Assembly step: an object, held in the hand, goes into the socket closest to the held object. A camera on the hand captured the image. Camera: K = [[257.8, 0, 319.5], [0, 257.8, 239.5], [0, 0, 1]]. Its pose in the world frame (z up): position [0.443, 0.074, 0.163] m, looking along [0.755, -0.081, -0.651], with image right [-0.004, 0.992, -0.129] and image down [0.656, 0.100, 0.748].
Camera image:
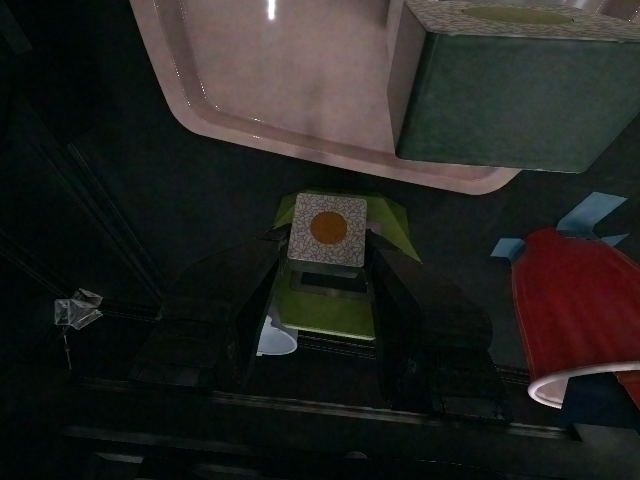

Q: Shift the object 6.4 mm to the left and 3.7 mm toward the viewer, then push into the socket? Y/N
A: No. That move goes the wrong way. Tilt the object's back end 4° to the left, pivoting on its leading end. Roll it 2° clockwise, as seen from its back end. Shift the object 6.4 mm to the right and 3.7 mm toward the viewer. Then slide it straight in.
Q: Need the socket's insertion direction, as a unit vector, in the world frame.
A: [0.95, 0.00, -0.30]
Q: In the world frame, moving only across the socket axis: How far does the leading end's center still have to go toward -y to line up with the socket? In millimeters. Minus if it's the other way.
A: -6.7
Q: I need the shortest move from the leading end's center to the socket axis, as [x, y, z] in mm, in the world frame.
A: [0.9, 6.7, 3.0]
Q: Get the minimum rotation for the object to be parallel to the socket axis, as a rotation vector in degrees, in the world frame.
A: [1, -1, 3]
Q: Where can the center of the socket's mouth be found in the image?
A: (337, 254)
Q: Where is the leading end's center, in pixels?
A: (326, 242)
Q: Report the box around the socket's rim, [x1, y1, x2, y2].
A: [297, 220, 374, 293]
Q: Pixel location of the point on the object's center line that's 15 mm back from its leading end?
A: (327, 232)
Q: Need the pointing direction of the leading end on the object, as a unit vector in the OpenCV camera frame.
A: [-0.03, 0.38, 0.92]
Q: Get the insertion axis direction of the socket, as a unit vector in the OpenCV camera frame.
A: [0.03, 0.40, 0.92]
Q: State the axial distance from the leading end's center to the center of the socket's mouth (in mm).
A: 8.4
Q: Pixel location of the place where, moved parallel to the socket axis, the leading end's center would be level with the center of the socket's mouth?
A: (326, 248)
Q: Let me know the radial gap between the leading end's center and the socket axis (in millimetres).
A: 7.4
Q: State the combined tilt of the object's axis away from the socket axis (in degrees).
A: 4
